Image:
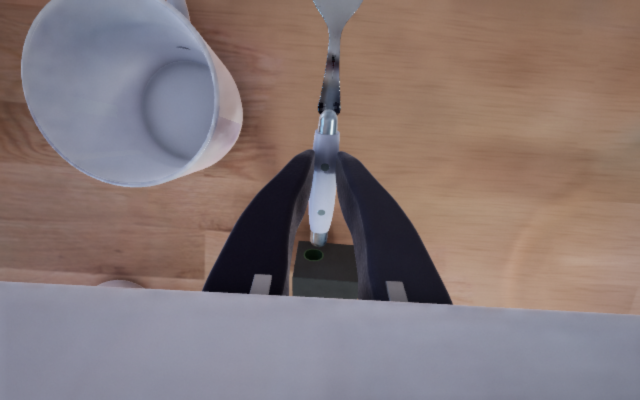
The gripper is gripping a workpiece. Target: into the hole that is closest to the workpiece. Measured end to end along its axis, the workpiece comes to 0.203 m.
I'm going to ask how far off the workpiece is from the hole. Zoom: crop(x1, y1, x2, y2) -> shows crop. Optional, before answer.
crop(280, 190, 380, 290)
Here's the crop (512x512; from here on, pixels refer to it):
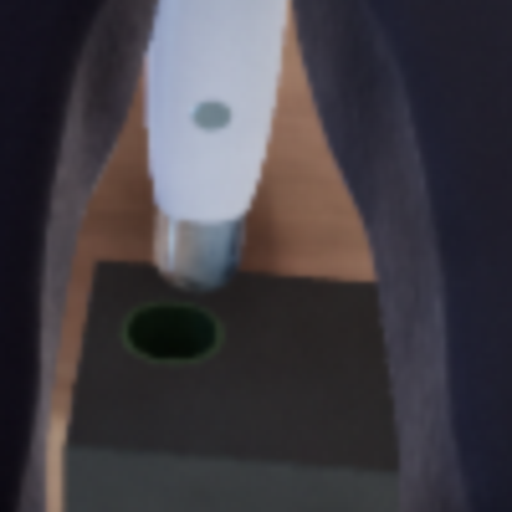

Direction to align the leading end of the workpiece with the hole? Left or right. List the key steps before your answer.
Leading end at [196, 283], hole at [172, 332]
Gap along the axis ≈ 11.1 mm
Pushed straight in, it lands at [191, 333]
Its miss has a component of 19.7 px right
Scale that way ≈ 6.48 px/mm
Offset = 19.7 / 6.48 = 3.0 mm
Answer: Left
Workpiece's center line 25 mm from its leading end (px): [205, 159]
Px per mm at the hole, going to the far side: 5.0
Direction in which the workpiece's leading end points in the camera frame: [-0.06, 0.79, 0.60]
